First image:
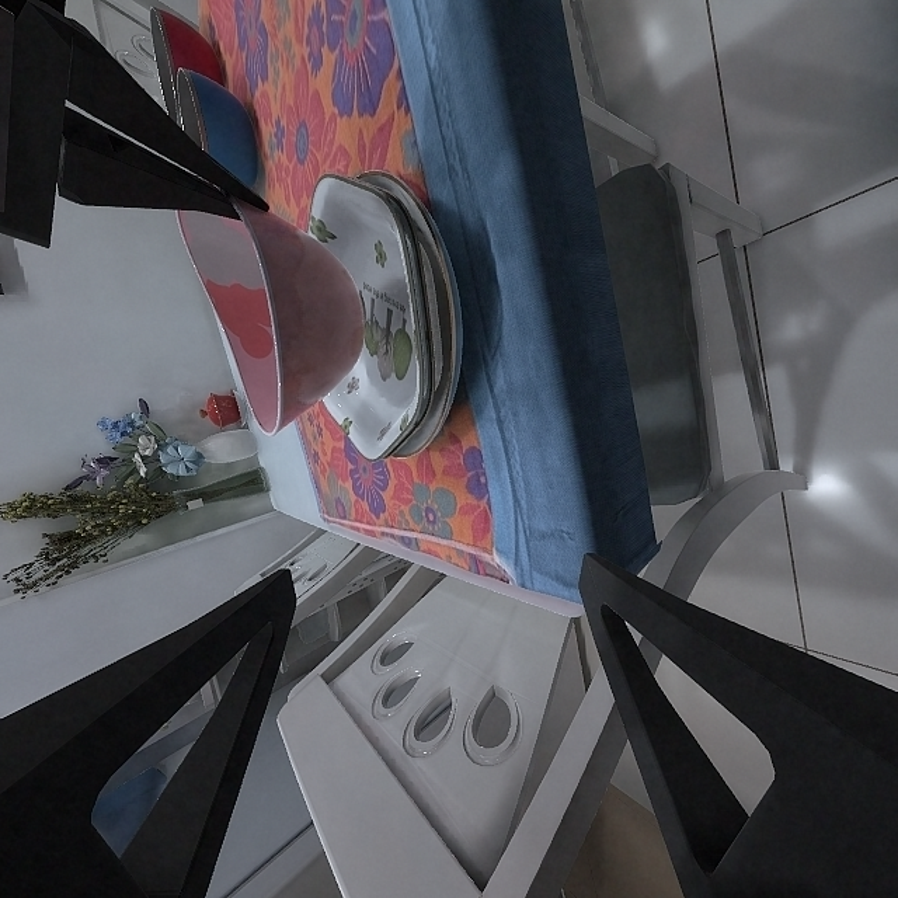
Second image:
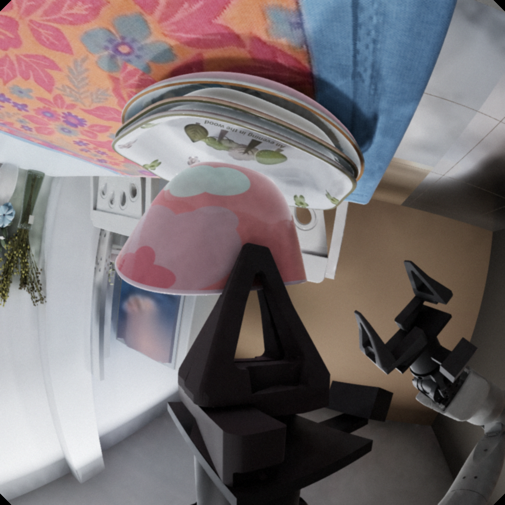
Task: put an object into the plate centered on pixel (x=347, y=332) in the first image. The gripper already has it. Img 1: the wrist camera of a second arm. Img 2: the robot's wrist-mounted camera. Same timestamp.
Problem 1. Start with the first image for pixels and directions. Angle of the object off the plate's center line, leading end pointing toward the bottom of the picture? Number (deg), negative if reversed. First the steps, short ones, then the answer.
Leading end at (342, 317)
50 mm back along its center line: (269, 319)
If it were straight, that would be at (269, 319)
The difference has a component of 0.3 px toward the bottom of the picture
At about 1.66 px/mm, that's 0.3 / 1.66 = 0.2 mm
Its back end leans asin(0.2 / 50) = 0° that way
Answer: 0

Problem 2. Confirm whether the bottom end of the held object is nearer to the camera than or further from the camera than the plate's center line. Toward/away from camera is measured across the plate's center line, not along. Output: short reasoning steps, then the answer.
The first image: leading end at (342, 317), plate at (347, 332)
The second image: leading end at (232, 177), plate at (232, 176)
Let g be the gap along the axis, d the offset away from the first image's camera, and s the offset downward in the first image
s ≈ -11.1 mm
In the first image it looks 2.3 mm out along the axis: 0.92 g + 0.4 d + 0.01 s = 2.3
In the second image it looks 0.3 mm across the axis (right is positive): -0.99 d + 0.17 s = 0.3
Solving: g = 3.6 mm, d = -2.2 mm
Answer: nearer

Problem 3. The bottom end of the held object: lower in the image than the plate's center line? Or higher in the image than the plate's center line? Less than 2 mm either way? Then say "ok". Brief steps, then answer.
Leading end at (342, 317), plate at (347, 332)
Gap along the axis ≈ 3.6 mm
Pushed straight in, it lands at (347, 317)
Its miss has a component of 15.8 px toward the top of the picture
Scale that way ≈ 1.43 px/mm
Offset = 15.8 / 1.43 = 11.0 mm
Answer: higher
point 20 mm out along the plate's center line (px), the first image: (321, 334)
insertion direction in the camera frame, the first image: [0.78, -0.24, 0.58]
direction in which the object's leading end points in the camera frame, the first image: [0.77, -0.25, 0.59]
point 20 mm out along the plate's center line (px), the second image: (226, 199)
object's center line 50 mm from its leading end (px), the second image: (218, 239)
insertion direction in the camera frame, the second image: [0.22, -0.98, -0.03]
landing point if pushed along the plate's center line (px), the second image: (233, 173)

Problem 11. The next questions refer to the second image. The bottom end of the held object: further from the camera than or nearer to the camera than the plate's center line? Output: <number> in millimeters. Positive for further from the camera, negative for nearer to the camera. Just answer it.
-11.3

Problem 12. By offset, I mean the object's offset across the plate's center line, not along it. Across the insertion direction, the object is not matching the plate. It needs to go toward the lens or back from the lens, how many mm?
Back from the lens, 11.3 mm.
